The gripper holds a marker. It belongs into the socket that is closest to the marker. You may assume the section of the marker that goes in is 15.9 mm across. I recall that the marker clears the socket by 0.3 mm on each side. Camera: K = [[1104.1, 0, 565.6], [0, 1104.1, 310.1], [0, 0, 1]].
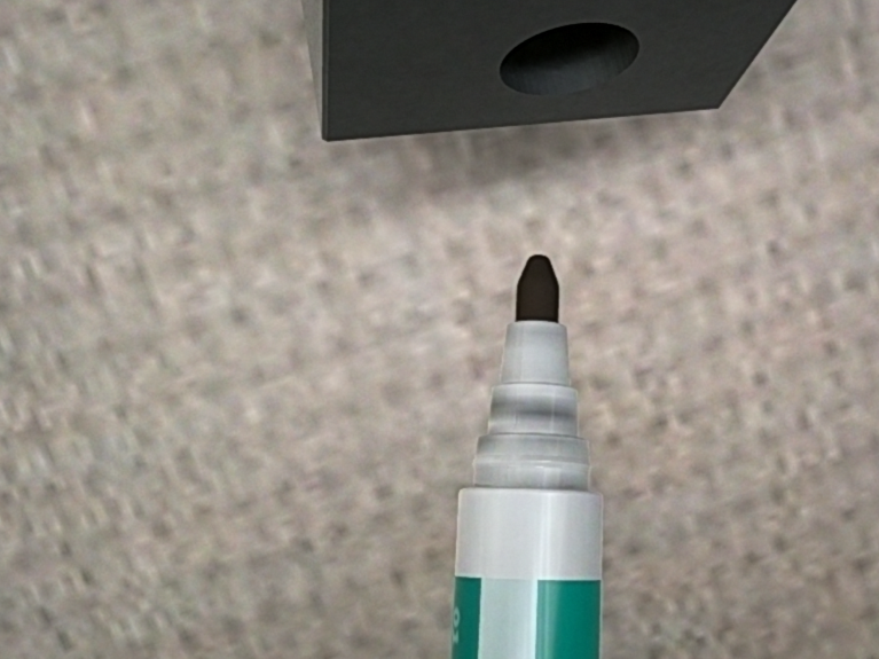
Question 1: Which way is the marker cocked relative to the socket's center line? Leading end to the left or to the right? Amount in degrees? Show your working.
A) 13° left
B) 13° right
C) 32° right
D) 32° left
Leading end at [539, 255]
30 mm back along its center line: [530, 522]
If it were straight, that would be at [590, 517]
The difference has a component of 61.3 px to the left
At about 9.25 px/mm, that's 61.3 / 9.25 = 6.6 mm
Its tail end leans asin(6.6 / 30) = 13° that way, so its leading end points to the right
Answer: B

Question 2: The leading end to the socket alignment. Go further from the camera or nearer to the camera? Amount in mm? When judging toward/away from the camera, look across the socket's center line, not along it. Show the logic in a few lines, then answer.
Leading end at [539, 255], socket at [569, 61]
Gap along the axis ≈ 21.1 mm
Pushed straight in, it lands at [506, 90]
Its miss has a component of 15.7 px further from the camera
Scale that way ≈ 3.94 px/mm
Offset = 15.7 / 3.94 = 4.0 mm
Answer: 4.0 mm nearer

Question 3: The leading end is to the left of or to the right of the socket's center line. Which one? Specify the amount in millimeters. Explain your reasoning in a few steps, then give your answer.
Leading end at [539, 255], socket at [569, 61]
Gap along the axis ≈ 21.1 mm
Pushed straight in, it lands at [506, 90]
Its miss has a component of 67.8 px to the left
Scale that way ≈ 8.52 px/mm
Offset = 67.8 / 8.52 = 8.0 mm
Answer: 8.0 mm left

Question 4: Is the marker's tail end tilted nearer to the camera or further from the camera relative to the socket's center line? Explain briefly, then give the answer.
If it were straight, the marker would be seen about 72° from end-on
It's seen about 75° from end-on
Its tail end leans 75 - 72 = 3° further from the camera, so its leading end points nearer to the camera
Answer: further
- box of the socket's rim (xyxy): [499, 22, 639, 95]
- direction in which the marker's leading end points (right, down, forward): [0.03, -0.98, 0.21]
